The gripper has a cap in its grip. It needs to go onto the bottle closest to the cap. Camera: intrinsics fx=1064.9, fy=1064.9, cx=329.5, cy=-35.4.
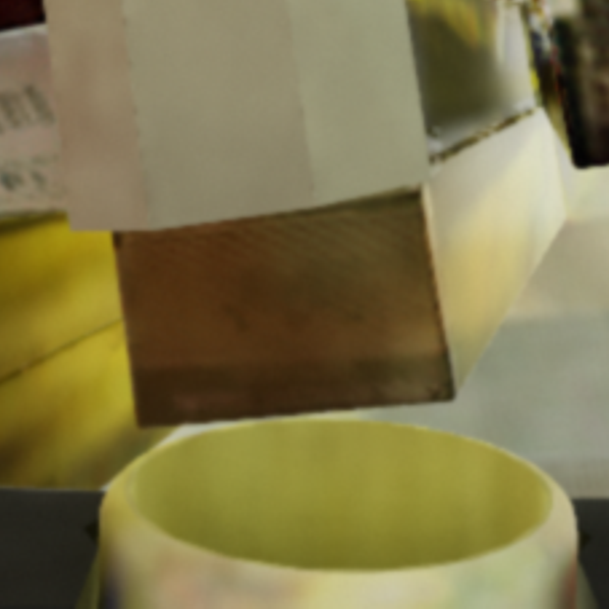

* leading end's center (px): (338, 481)
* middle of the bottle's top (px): (260, 197)
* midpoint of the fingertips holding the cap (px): (334, 572)
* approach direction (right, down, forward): [-0.15, -0.98, 0.12]
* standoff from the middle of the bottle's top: 20.7 mm
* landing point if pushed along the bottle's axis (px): (297, 194)
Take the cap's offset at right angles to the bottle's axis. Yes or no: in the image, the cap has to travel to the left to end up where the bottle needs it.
Yes
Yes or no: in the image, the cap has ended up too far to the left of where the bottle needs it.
No
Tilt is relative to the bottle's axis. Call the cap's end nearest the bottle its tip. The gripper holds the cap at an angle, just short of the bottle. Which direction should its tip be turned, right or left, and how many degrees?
Left, 10 degrees
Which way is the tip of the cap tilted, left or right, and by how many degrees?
Right, 10 degrees
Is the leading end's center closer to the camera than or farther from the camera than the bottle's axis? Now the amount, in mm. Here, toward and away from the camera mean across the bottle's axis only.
Hard to tell from this view: probably between 9.0 mm closer and 2.0 mm farther. I'd look again from closer, or from another side.
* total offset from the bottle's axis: 3.4 mm
